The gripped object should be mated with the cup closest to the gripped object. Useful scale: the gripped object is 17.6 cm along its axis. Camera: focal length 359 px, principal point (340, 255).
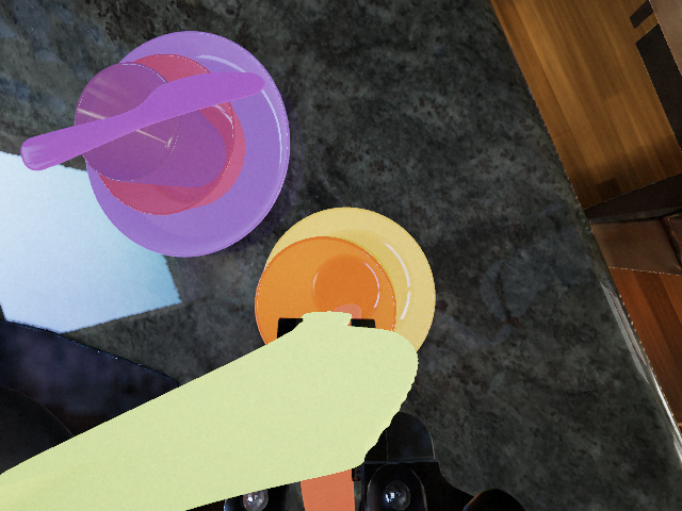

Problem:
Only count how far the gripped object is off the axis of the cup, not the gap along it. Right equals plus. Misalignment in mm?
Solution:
4.5 mm
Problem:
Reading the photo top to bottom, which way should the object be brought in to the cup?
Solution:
Toward the top
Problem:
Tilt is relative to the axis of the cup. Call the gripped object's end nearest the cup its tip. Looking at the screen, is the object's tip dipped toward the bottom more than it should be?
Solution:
Yes
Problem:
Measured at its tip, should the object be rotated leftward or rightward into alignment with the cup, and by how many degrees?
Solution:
Rightward, 10°
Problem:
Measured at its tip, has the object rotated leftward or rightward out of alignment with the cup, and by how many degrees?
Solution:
Leftward, 10°
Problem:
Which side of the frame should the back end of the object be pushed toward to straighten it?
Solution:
Left
